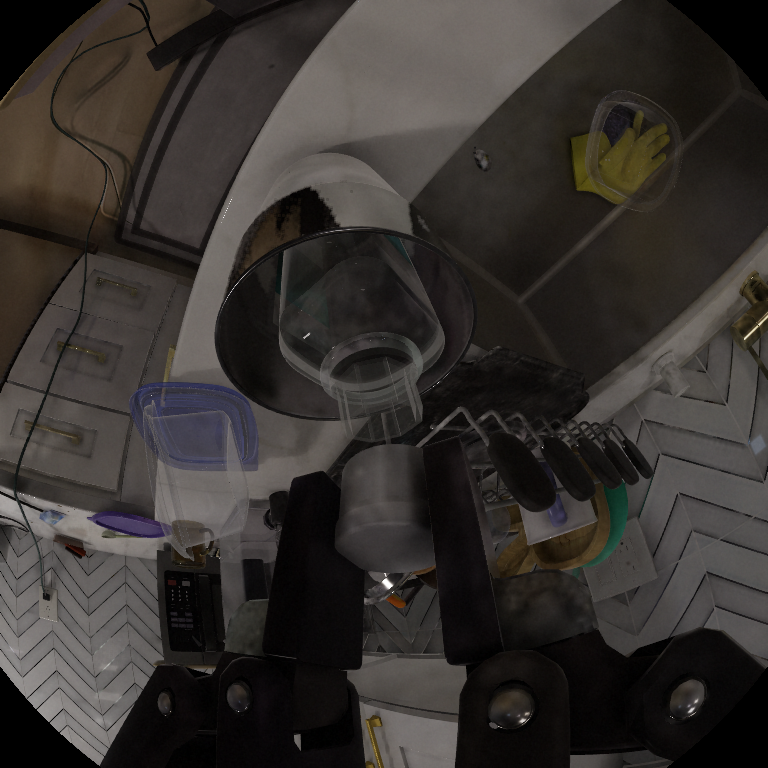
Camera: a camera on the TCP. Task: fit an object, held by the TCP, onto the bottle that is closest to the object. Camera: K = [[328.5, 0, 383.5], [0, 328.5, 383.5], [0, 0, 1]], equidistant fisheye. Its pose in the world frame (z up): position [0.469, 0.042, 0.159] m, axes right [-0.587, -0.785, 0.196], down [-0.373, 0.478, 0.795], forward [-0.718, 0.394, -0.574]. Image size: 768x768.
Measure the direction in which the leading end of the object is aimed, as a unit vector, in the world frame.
[-0.36, 0.04, -0.93]
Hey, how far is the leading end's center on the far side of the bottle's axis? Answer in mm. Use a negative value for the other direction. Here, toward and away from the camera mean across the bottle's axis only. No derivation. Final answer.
+10.2
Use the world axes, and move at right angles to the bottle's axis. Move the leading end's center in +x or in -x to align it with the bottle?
+x
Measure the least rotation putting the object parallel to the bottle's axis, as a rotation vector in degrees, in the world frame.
[-2, -21, 0]
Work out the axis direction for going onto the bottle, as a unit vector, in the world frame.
[0.00, 0.00, -1.00]
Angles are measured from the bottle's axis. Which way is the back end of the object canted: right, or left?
It's canted left.
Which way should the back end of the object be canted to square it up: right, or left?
It should be canted right.
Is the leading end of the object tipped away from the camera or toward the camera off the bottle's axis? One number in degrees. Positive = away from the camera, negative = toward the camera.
+19
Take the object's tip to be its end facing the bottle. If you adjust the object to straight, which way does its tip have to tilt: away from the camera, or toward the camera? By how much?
Toward the camera, 19 degrees
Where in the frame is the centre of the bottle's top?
(383, 422)
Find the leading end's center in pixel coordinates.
(393, 477)
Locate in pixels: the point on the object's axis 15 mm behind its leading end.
(394, 536)
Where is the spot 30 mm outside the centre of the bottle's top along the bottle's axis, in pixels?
(416, 565)
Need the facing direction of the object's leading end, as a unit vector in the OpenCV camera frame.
[0.00, -0.59, 0.81]
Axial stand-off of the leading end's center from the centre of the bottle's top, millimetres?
9.0 mm
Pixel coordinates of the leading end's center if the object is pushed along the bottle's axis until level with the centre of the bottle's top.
(385, 443)
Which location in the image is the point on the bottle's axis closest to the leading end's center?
(392, 461)
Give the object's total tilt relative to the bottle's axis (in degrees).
21 deg
